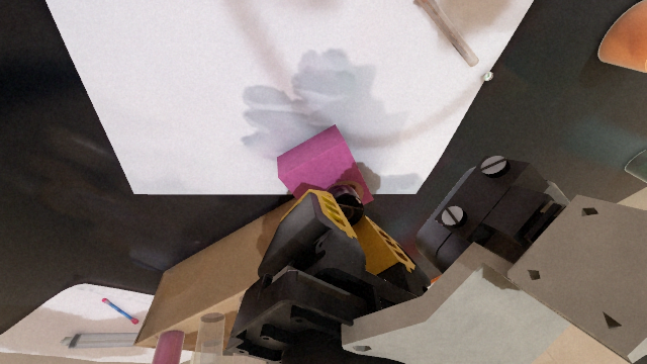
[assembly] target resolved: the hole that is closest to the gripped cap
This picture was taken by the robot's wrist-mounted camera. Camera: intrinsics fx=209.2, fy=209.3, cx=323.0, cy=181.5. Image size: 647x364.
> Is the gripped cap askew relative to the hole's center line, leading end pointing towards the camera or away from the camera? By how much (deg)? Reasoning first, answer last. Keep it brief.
If it were straight, the gripped cap would be seen about 46° from end-on
It's seen about 30° from end-on
Its back end leans 46 - 30 = 16° towards the camera, so its leading end points away from the camera
=> away, 16 degrees

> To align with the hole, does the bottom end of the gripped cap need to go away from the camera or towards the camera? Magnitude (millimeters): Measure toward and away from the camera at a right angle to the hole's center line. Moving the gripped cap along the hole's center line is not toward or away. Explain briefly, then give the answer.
Leading end at (340, 200), hole at (343, 197)
Gap along the axis ≈ 12.7 mm
Pushed straight in, it lands at (336, 191)
Its miss has a component of 8.1 px towards the camera
Scale that way ≈ 0.78 px/mm
Offset = 8.1 / 0.78 = 10.4 mm
=> away, 10.4 mm

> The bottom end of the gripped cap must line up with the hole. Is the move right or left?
right

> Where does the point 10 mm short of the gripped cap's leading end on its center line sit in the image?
(342, 206)

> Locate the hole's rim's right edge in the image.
(359, 191)

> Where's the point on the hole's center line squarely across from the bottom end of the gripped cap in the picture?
(347, 206)

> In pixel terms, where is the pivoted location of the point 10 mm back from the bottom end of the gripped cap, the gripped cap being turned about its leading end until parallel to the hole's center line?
(343, 209)
